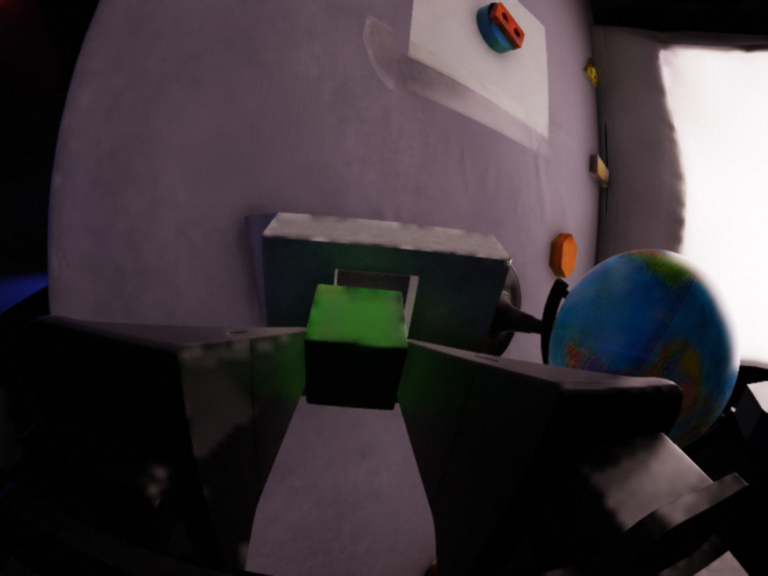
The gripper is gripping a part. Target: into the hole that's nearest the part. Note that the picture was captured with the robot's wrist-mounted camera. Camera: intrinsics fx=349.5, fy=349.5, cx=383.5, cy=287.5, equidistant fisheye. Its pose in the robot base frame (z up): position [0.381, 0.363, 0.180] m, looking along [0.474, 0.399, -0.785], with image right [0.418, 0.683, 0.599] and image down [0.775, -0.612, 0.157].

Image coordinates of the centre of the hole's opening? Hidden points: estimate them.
(373, 307)
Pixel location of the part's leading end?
(356, 320)
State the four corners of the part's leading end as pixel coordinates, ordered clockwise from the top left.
(317, 282), (402, 290), (390, 352), (316, 346)
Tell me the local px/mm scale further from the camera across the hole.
2.4
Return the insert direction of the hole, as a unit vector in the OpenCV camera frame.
[-0.03, -0.51, 0.86]
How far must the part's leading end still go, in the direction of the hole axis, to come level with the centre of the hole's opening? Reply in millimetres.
4.6 mm
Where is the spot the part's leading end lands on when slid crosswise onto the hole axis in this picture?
(373, 315)
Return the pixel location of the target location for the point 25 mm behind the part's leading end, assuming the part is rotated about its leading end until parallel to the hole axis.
(353, 372)
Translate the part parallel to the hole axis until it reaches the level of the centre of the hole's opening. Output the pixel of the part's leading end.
(356, 312)
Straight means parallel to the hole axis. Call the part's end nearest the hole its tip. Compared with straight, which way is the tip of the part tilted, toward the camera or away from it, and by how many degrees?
Toward the camera, 2°
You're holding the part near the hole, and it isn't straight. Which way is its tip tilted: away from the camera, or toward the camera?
toward
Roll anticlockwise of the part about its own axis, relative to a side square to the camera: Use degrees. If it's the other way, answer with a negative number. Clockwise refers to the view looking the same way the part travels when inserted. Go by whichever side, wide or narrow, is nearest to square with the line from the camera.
-1
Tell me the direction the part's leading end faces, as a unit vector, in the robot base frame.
[-0.03, 0.65, -0.76]
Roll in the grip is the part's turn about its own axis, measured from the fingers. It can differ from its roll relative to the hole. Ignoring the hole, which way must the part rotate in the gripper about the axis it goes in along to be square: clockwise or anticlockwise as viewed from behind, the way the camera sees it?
clockwise
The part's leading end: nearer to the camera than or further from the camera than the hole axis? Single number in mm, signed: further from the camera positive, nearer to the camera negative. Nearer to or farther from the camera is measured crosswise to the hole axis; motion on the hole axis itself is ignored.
2.3
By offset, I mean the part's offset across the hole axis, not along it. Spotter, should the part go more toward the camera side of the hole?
Yes
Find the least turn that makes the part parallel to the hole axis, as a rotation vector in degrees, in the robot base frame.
[-1, -1, -1]
